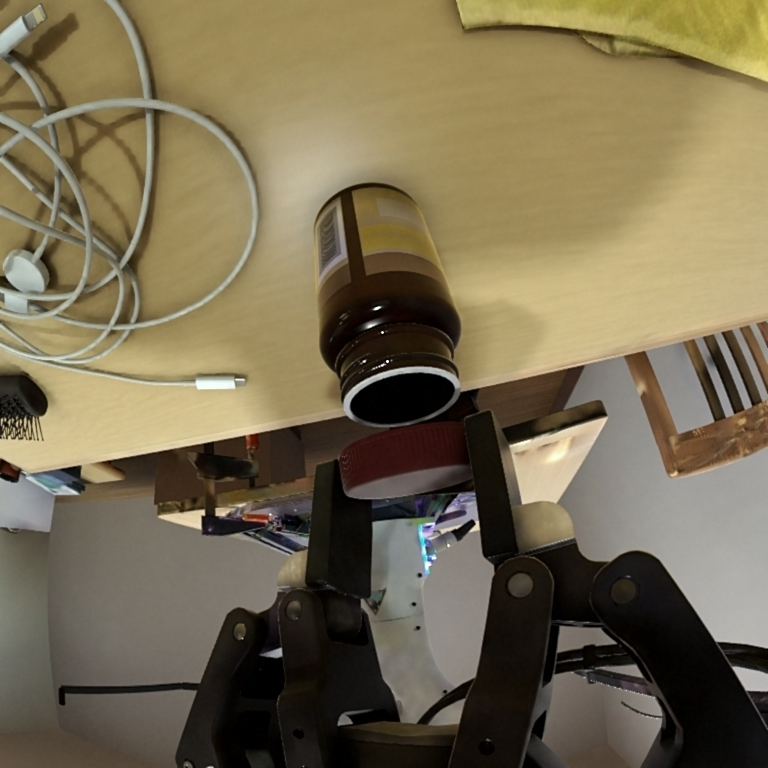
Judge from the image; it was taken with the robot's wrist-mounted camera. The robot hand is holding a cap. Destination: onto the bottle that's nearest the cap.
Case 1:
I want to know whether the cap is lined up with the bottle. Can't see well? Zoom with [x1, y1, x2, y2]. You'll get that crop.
[310, 290, 550, 530]
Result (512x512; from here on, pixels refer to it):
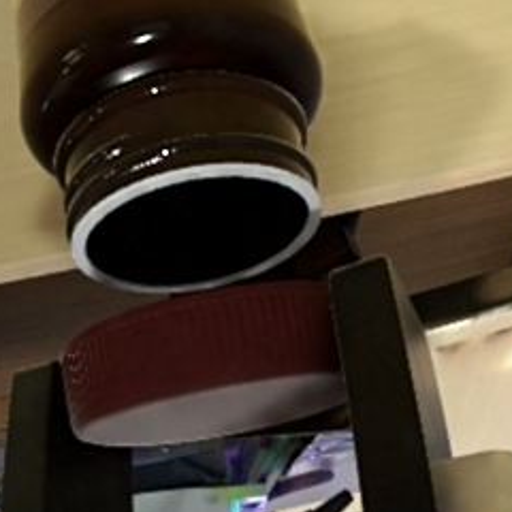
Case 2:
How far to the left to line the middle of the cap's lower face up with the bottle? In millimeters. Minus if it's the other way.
-0.5
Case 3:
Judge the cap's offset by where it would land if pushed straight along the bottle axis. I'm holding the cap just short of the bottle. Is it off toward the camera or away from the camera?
It's off away from the camera.
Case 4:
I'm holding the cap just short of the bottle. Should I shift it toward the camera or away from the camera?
I should shift it toward the camera.
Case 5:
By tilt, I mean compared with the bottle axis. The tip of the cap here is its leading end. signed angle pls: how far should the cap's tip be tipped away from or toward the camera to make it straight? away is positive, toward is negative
+6°
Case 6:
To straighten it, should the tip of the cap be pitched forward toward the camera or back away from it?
The tip should be pitched back away from the camera.
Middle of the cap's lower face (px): (213, 336)
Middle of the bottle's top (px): (198, 238)
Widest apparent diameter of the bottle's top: 256 px
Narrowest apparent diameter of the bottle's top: 117 px
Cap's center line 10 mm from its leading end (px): (227, 408)
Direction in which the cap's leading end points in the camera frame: [-0.16, -0.90, 0.42]
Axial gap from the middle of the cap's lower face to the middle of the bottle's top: 13.7 mm
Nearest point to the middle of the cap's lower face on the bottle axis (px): (216, 329)
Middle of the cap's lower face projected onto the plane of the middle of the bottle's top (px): (196, 246)
